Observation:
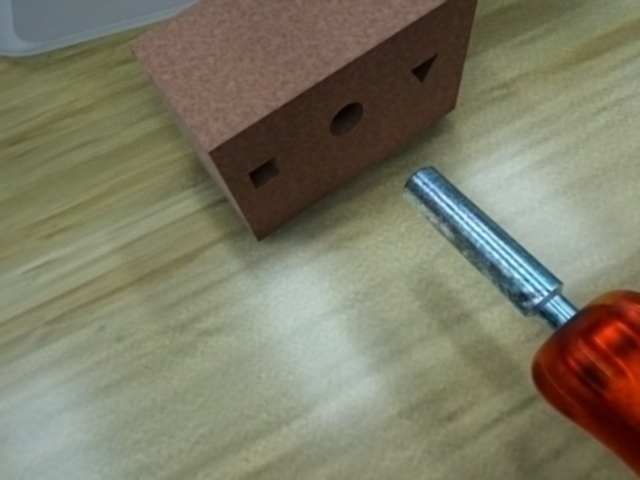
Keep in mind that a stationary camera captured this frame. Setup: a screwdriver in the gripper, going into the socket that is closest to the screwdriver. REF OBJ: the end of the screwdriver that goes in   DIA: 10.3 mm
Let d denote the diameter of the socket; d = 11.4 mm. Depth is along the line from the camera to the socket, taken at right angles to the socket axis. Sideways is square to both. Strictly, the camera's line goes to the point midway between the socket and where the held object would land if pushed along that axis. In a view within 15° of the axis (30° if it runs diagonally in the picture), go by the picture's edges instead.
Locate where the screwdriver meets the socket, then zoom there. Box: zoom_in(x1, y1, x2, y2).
zoom_in(310, 0, 610, 300)
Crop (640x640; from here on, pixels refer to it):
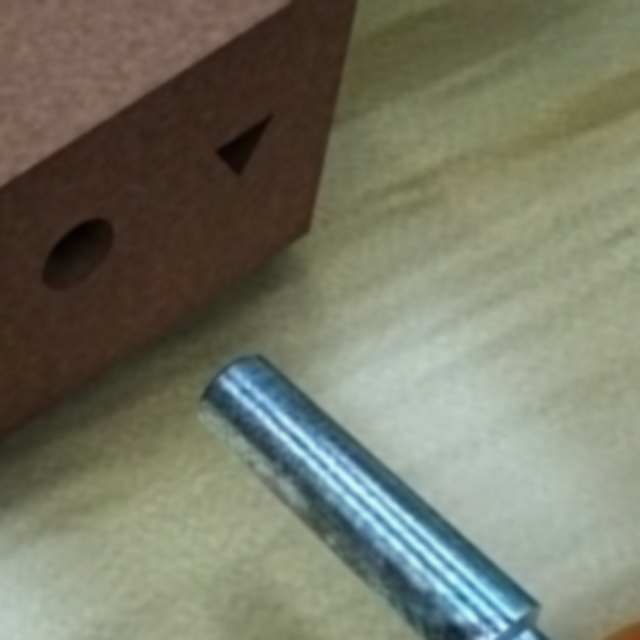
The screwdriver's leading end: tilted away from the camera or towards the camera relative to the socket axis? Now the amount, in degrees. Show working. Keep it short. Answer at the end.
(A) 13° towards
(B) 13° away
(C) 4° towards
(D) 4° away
Leading end at x=229, y=388
30 mm back along its center line: x=424, y=570
If it were straight, that would be at x=415, y=582
The difference has a component of 2.7 px towards the camera
At about 1.23 px/mm, that's 2.7 / 1.23 = 2.2 mm
Its tail end leans asin(2.2 / 30) = 4° that way, so its leading end points away from the camera
So: D
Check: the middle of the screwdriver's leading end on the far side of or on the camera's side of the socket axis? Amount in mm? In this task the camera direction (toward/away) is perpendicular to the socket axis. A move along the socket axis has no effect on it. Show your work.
Leading end at x=229, y=388, socket at x=78, y=255
Gap along the axis ≈ 28.2 mm
Pushed straight in, it lands at x=84, y=236
Its miss has a component of 9.3 px towards the camera
Scale that way ≈ 4.15 px/mm
Offset = 9.3 / 4.15 = 2.2 mm
So: Camera's side, 2.2 mm
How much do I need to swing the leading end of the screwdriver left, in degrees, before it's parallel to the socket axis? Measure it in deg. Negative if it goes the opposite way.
-3
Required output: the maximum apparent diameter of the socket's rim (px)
91 px
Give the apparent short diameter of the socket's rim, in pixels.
47 px
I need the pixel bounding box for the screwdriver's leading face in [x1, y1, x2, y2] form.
[194, 352, 263, 422]
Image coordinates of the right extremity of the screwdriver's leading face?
x=261, y=355
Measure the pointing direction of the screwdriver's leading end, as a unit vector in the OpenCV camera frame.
[-0.57, -0.68, 0.47]
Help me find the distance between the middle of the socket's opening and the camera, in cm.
13.9 cm
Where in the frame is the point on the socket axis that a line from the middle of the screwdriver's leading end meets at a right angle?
x=220, y=405
